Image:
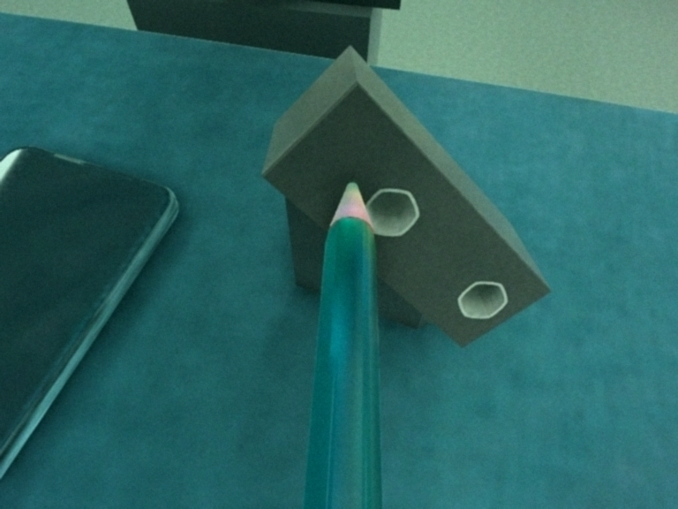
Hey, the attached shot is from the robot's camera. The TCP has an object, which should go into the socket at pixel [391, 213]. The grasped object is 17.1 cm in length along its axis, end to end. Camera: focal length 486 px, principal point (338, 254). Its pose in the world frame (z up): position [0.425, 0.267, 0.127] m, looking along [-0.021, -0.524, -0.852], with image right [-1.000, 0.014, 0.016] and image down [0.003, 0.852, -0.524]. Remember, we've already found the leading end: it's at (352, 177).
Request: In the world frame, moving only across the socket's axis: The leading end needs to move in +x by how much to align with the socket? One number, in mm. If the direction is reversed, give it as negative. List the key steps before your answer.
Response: Move right ≈ 5.7 mm, along [-0.98, -0.08, 0.18]
Move away from the camera ≈ 9.1 mm, along [-0.19, 0.41, -0.89]
x: 5.7 × -0.98 + 9.1 × -0.19 = -7.3 mm
=> -7.3
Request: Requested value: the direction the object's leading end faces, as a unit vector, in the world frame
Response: [-0.05, -0.96, -0.27]
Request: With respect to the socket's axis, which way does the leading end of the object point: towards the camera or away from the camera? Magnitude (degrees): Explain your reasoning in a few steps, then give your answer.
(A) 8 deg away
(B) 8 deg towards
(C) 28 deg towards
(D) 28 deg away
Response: Leading end at (352, 177)
30 mm back along its center line: (348, 307)
If it were straight, that would be at (362, 281)
The difference has a component of 25.7 px away from the camera
At about 6.25 px/mm, that's 25.7 / 6.25 = 4.1 mm
Its back end leans asin(4.1 / 30) = 8° that way, so its leading end points towards the camera
=> B
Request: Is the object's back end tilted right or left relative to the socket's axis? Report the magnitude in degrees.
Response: 5 deg left
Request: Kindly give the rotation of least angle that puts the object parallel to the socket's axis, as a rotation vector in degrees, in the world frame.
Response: [9, -1, 3]
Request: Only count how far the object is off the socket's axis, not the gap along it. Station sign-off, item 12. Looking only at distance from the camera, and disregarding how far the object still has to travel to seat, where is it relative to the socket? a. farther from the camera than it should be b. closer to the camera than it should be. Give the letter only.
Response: b
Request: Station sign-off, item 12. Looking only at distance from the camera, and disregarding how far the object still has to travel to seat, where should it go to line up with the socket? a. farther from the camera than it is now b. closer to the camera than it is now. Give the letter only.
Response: a
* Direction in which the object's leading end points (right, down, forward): [0.04, -0.68, 0.74]
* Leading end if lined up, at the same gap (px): (391, 216)
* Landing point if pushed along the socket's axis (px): (352, 174)
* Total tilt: 9 deg
